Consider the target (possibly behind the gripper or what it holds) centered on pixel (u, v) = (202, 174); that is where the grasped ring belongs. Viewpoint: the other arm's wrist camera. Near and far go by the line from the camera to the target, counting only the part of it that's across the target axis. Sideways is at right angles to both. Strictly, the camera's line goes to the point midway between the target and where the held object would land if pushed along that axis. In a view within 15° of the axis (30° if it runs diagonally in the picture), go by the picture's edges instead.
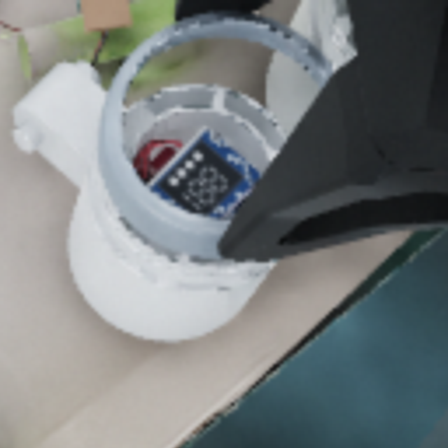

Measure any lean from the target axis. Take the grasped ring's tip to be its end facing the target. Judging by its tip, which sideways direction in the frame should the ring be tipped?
Left
